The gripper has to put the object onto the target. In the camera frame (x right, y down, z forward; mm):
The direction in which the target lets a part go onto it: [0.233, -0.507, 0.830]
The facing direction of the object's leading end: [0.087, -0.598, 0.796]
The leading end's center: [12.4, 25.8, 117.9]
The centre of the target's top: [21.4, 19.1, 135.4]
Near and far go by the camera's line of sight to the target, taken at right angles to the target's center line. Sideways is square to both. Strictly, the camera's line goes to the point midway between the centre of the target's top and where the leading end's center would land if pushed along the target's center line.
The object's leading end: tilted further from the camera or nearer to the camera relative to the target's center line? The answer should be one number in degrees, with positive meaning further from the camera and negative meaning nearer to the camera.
-5

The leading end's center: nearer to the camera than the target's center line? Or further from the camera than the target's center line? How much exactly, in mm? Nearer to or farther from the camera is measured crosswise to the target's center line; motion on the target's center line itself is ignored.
Nearer, 3 mm

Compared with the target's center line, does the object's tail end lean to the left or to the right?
Right

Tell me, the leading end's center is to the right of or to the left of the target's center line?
Left
